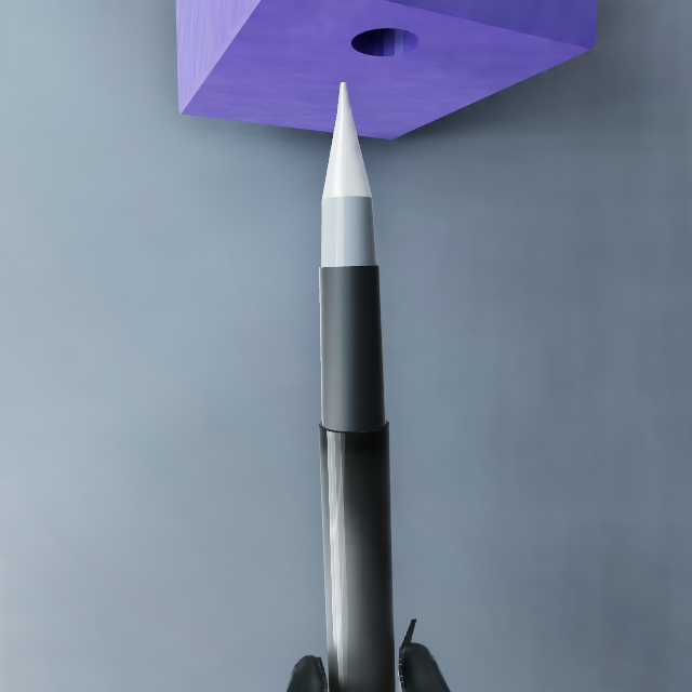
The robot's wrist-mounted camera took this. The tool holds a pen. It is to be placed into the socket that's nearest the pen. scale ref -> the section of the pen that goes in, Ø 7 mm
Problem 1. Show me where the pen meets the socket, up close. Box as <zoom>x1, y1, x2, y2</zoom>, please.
<zoom>130, 0, 540, 410</zoom>
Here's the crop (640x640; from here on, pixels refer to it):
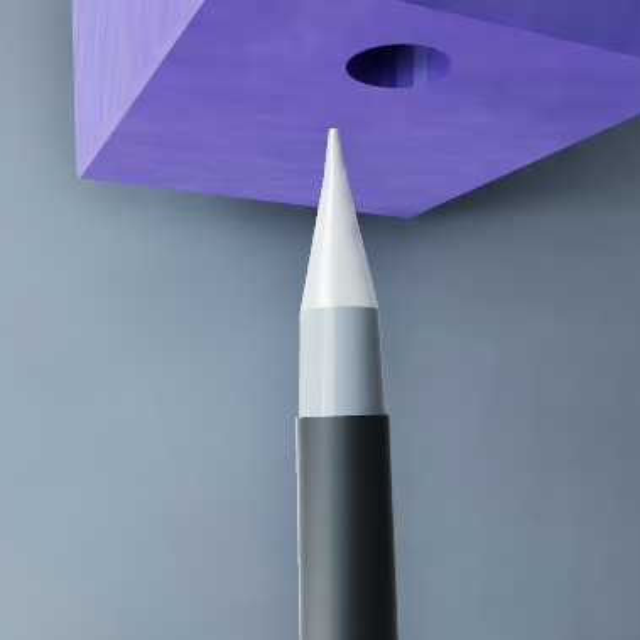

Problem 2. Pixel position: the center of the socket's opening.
(399, 67)

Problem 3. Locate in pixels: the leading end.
(334, 130)

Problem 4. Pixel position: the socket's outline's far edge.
(397, 88)

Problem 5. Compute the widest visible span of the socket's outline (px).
106 px

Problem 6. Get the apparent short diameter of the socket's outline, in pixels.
43 px

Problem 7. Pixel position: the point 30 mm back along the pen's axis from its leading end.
(344, 484)

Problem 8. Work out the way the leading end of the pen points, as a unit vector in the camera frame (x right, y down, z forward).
[-0.03, -0.99, -0.12]

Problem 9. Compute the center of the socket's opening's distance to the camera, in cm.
8.8 cm

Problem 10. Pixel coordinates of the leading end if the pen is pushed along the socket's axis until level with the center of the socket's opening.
(333, 68)

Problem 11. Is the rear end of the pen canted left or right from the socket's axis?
right

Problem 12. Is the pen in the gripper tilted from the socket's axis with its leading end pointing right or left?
left

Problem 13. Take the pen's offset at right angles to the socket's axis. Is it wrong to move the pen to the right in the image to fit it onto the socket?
No

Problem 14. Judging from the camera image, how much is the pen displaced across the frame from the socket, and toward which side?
5 mm toward the left

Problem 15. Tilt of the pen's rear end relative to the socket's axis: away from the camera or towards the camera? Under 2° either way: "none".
none

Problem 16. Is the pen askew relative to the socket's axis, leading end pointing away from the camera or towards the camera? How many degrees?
towards, 1°
